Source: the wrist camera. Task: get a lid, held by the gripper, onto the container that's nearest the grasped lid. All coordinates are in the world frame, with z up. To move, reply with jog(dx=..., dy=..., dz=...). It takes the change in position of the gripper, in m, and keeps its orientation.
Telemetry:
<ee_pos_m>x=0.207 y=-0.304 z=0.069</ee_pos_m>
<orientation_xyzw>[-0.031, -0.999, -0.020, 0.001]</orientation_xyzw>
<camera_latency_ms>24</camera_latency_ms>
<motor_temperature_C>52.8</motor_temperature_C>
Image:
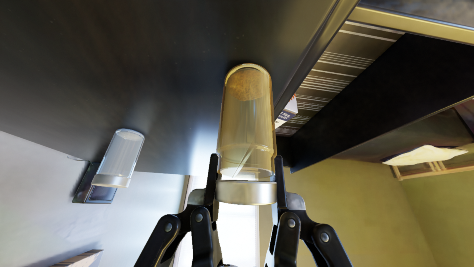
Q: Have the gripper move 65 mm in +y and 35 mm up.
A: jog(dx=0.000, dy=0.065, dz=0.035)
